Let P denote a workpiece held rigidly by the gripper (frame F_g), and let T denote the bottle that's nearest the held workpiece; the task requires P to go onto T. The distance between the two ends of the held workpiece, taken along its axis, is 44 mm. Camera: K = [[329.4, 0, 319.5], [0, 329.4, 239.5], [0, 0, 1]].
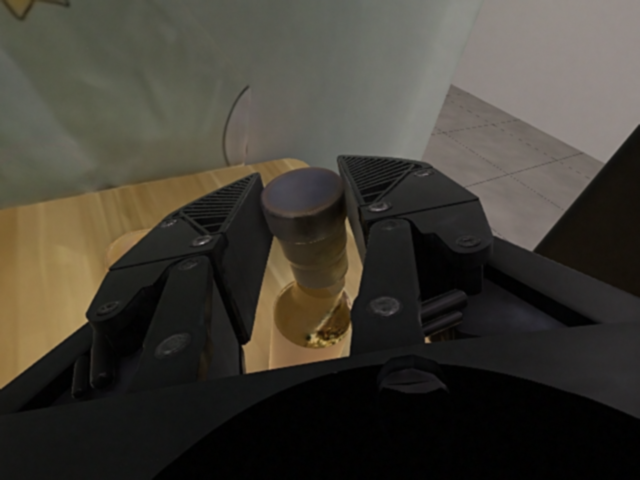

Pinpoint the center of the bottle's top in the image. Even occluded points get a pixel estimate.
x=320, y=277
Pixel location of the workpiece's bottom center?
x=320, y=267
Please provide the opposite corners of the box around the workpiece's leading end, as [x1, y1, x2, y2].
[292, 247, 348, 289]
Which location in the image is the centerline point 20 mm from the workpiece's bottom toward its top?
x=312, y=236
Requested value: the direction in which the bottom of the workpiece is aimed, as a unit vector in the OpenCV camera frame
[0.18, 0.72, 0.67]
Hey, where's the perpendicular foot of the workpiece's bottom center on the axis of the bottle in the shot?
x=323, y=264
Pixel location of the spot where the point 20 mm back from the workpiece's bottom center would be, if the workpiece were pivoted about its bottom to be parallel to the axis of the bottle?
x=326, y=236
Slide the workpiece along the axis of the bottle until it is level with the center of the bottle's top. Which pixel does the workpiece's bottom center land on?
x=317, y=280
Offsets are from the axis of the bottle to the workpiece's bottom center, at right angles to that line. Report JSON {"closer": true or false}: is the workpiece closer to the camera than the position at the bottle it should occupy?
{"closer": true}
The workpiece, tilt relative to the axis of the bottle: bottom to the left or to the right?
right
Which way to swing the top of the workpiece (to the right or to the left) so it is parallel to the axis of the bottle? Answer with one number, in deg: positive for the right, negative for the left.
+18
